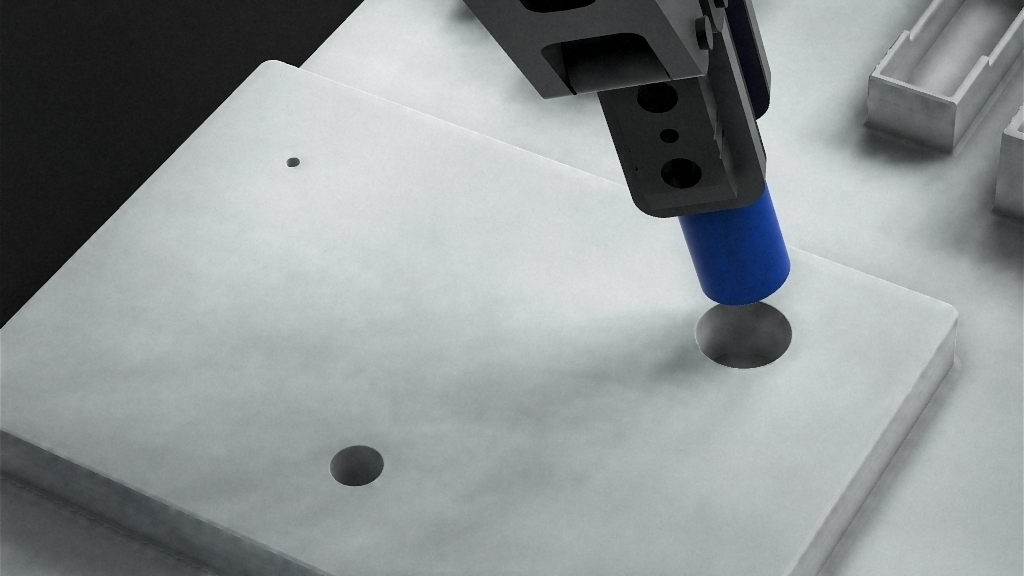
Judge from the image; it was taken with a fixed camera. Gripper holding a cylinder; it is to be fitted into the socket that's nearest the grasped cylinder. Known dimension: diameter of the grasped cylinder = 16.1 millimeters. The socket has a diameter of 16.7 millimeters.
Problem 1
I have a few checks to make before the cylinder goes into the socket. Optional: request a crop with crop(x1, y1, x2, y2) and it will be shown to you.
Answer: crop(600, 170, 880, 450)
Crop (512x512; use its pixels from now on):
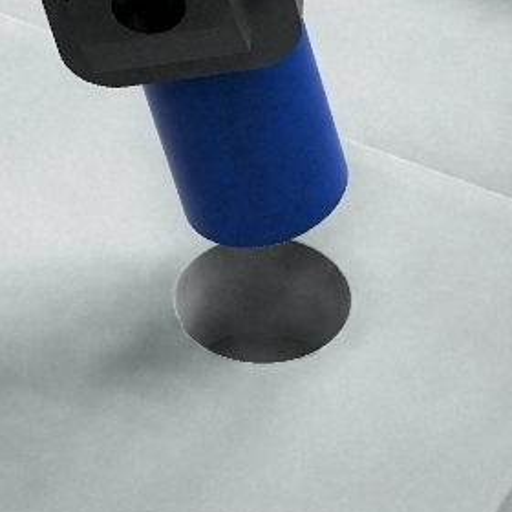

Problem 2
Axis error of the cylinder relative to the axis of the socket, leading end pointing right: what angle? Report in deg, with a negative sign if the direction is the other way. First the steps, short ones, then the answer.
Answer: Leading end at [266, 191]
10 mm back along its center line: [242, 115]
If it were straight, that would be at [267, 116]
The difference has a component of 25.2 px left
At about 10.7 px/mm, that's 25.2 / 10.7 = 2.4 mm
Its upper end leans asin(2.4 / 10) = 14° that way, so its leading end points right
Final answer: +14

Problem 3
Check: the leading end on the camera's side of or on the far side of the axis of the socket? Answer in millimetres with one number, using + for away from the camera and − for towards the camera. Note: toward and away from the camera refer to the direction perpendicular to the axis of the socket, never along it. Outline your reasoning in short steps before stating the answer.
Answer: Leading end at [266, 191], socket at [262, 298]
Gap along the axis ≈ 11.7 mm
Pushed straight in, it lands at [265, 277]
Its miss has a component of 21.0 px away from the camera
Scale that way ≈ 7.43 px/mm
Offset = 21.0 / 7.43 = 2.8 mm
Final answer: +2.8

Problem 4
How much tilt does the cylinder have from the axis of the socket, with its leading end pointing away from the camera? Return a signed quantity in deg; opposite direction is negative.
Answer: -2

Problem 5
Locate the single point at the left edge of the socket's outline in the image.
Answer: [174, 296]

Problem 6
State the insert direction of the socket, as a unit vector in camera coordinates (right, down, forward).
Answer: [0.05, 0.71, 0.71]

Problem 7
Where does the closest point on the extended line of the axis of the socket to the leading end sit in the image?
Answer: [263, 212]
